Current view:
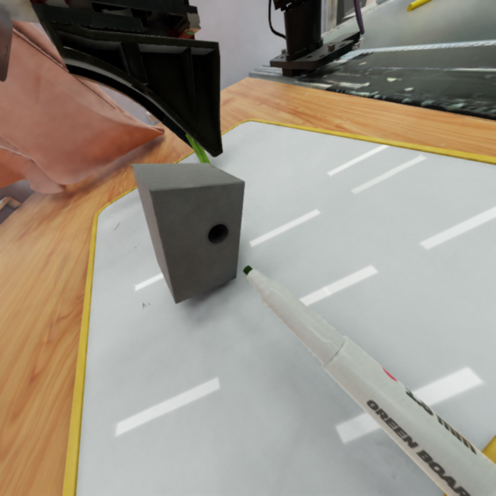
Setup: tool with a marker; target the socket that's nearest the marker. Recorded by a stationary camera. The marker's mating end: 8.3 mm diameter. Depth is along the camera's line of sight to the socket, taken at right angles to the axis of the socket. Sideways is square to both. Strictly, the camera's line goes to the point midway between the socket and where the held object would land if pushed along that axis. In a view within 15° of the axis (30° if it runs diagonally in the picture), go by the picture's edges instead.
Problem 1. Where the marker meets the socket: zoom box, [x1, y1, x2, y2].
[140, 170, 310, 340]
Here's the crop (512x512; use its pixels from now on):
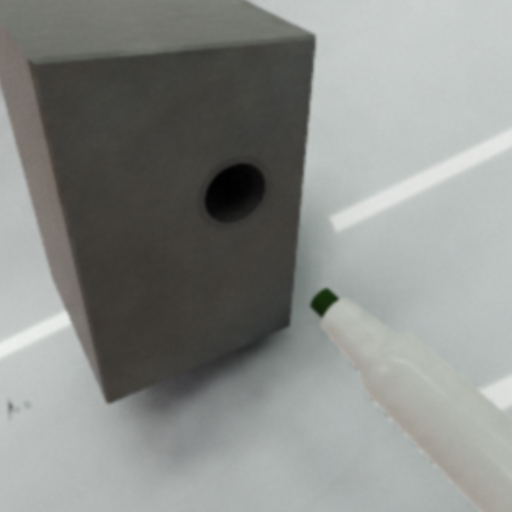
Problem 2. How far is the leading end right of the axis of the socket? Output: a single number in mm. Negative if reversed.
-1.7
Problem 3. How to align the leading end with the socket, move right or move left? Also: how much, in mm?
1.7 mm right
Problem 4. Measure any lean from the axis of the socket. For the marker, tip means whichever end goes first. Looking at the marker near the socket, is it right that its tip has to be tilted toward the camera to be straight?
No
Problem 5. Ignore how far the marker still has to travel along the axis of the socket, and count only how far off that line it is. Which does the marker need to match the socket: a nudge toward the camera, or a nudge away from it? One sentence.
It needs a nudge away from the camera.
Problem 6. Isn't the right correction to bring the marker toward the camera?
No
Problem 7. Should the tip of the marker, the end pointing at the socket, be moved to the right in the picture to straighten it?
Yes
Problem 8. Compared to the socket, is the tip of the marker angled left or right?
Left.
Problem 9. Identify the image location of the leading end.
[319, 298]
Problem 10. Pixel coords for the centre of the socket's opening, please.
[236, 194]
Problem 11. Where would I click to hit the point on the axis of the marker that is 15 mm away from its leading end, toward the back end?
[421, 393]
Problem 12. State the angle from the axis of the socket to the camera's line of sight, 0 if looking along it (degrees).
41
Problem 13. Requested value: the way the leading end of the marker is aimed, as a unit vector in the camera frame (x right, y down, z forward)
[-0.68, -0.57, 0.46]
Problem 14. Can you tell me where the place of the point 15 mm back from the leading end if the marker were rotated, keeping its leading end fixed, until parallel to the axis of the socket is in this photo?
[411, 393]
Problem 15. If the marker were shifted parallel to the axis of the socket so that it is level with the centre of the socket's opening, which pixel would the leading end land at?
[203, 176]
